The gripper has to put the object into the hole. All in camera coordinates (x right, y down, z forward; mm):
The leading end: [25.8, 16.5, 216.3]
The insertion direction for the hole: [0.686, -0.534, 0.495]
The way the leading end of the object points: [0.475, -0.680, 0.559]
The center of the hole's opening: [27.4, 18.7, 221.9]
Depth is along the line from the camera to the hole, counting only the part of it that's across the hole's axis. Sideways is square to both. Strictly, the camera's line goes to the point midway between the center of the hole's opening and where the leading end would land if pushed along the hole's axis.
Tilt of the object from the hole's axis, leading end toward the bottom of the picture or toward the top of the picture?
Up
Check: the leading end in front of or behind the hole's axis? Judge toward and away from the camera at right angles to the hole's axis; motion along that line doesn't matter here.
In front
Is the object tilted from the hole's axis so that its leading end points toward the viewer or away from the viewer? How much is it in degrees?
3° away
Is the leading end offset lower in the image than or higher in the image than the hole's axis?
Higher
